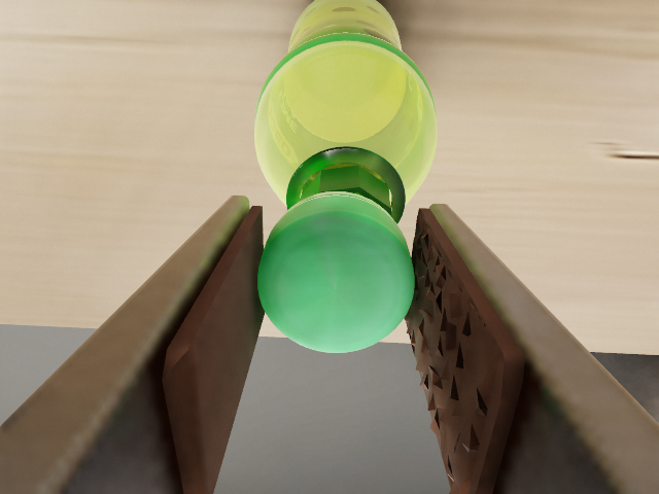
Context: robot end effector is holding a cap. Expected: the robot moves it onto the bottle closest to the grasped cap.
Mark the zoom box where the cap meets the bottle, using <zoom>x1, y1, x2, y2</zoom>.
<zoom>200, 120, 460, 380</zoom>
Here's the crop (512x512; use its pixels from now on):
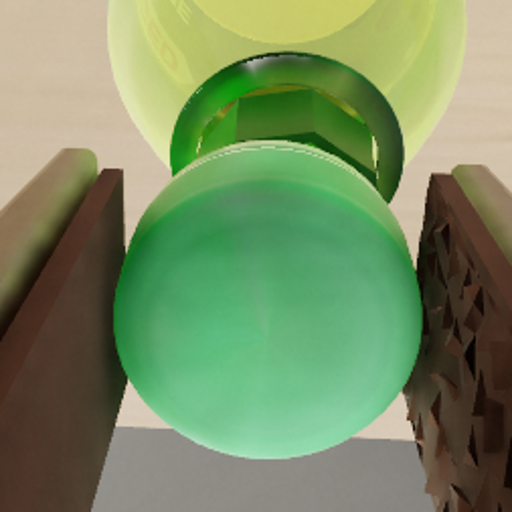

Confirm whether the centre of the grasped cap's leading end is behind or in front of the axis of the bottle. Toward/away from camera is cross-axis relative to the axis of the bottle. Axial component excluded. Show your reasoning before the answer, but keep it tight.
Leading end at x=268, y=269, bottle at x=287, y=217
Gap along the axis ≈ 15.1 mm
Pushed straight on, it lands at x=270, y=194
Its miss has a component of 22.7 px toward the viewer
Scale that way ≈ 6.75 px/mm
Offset = 22.7 / 6.75 = 3.4 mm
So: in front

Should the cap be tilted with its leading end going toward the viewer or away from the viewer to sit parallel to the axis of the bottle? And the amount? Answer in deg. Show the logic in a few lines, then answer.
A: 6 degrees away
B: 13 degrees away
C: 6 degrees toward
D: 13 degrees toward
Leading end at x=268, y=269
10 mm back along its center line: x=267, y=311
If it were straight, that would be at x=267, y=330
The difference has a component of 17.3 px toward the viewer
At about 7.68 px/mm, that's 17.3 / 7.68 = 2.3 mm
Its back end leans asin(2.3 / 10) = 13° that way, so its leading end points away from the viewer
So: D

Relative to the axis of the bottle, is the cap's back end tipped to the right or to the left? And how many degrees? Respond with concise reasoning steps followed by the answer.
Leading end at x=268, y=269
10 mm back along its center line: x=267, y=311
If it were straight, that would be at x=267, y=330
The difference has a component of 0.2 px to the right
At about 10.09 px/mm, that's 0.2 / 10.09 = 0.0 mm
Its back end leans asin(0.0 / 10) = 0° that way
So: 0 degrees

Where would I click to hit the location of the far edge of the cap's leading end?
x=268, y=384

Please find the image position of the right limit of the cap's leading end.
x=403, y=270

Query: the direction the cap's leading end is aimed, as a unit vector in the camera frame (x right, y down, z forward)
[0.03, -0.39, 0.92]

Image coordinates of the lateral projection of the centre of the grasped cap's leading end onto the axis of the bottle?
x=288, y=293
